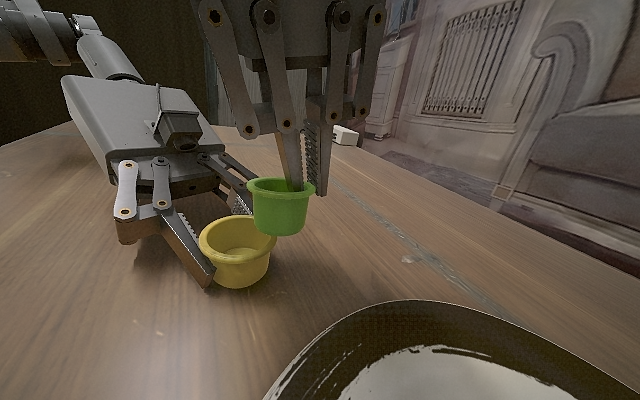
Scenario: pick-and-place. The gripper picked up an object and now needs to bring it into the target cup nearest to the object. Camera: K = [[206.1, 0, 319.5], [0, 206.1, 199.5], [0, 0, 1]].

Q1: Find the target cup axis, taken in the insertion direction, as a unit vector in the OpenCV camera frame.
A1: [-0.17, 0.88, 0.44]
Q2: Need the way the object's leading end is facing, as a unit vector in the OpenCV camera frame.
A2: [-0.11, 0.95, 0.30]
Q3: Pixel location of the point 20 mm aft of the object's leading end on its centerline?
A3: (281, 202)
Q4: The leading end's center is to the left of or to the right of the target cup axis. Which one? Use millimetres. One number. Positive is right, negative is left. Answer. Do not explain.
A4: 29
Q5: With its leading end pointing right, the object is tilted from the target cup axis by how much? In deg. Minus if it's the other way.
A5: 1.2
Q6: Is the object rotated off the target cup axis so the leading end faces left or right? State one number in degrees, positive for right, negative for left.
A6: 1.2
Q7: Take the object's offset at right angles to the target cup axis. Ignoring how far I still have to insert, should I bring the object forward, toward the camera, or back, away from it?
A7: I should bring it forward.
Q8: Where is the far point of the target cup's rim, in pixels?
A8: (243, 217)
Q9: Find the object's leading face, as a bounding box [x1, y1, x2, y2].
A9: [256, 216, 302, 236]
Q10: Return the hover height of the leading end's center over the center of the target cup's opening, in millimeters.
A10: 5
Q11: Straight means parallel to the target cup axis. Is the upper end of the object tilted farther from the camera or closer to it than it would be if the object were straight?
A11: farther
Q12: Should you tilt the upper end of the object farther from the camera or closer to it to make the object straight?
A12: closer
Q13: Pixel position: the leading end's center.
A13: (279, 225)
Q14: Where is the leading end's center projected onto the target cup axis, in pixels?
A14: (240, 228)
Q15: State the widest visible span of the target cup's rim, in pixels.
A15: 66
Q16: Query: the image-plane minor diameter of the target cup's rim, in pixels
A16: 37
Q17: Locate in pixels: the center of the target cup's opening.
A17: (240, 233)
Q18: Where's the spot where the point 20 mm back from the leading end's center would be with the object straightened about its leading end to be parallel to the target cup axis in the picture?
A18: (282, 203)
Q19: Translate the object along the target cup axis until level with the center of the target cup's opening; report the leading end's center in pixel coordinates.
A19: (279, 230)
